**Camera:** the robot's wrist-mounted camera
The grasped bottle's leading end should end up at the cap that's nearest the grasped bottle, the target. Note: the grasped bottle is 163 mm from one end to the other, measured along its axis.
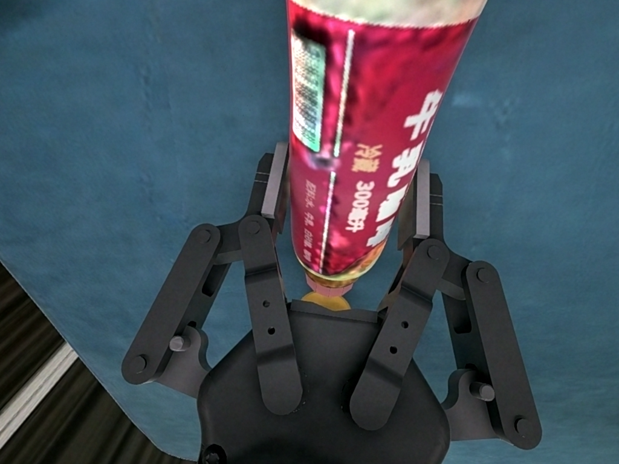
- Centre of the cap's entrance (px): (324, 309)
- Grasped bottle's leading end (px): (330, 275)
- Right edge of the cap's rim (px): (348, 313)
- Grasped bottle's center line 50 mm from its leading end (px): (339, 225)
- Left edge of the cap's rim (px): (300, 305)
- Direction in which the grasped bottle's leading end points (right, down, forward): [-0.05, 0.64, 0.77]
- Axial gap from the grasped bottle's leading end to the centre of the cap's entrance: 30 mm
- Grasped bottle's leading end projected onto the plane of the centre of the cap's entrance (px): (325, 306)

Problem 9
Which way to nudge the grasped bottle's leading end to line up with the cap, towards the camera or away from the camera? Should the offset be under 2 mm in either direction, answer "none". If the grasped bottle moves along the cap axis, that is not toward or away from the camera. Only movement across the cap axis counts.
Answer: Towards

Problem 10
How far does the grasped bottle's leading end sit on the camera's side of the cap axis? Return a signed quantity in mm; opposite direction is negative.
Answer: -3

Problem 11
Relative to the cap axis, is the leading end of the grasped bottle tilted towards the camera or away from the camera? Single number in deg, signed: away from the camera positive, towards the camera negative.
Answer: 15
